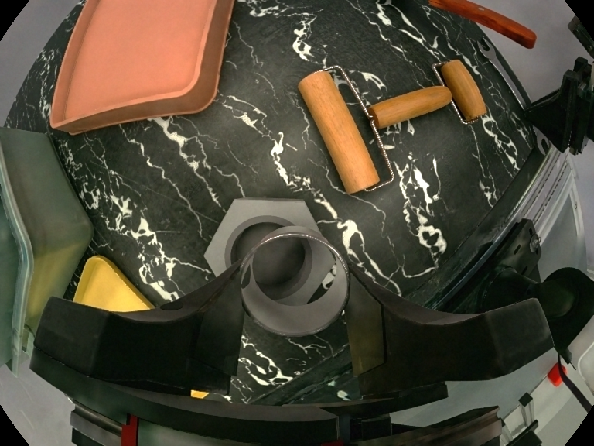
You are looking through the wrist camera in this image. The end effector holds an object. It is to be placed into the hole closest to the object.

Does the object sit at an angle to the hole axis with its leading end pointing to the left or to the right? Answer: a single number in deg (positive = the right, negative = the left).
0

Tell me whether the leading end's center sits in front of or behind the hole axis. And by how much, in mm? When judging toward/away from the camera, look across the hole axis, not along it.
In front, 7.1 mm

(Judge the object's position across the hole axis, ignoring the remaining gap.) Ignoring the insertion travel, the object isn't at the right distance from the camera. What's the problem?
It's too close to the camera.
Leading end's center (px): (294, 268)
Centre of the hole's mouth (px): (267, 260)
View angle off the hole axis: 18°
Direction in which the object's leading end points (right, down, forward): [-0.01, -0.14, 0.99]
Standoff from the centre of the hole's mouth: 26.5 mm
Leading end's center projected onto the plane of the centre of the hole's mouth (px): (294, 257)
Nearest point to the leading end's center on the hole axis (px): (262, 271)
